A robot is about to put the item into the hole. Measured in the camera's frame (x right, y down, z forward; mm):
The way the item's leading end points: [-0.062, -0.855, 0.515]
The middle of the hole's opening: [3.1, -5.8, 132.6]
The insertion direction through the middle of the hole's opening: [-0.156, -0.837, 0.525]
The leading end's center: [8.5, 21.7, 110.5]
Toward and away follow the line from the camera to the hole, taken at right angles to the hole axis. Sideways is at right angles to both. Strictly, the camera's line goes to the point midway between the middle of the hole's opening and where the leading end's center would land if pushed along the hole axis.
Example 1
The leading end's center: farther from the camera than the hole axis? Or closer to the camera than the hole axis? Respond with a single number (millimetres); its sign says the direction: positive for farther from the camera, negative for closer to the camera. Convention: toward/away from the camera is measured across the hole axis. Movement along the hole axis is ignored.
-4.0
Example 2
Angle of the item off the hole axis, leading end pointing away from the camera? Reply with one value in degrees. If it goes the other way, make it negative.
0
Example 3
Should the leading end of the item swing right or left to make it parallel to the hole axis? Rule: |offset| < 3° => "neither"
Left
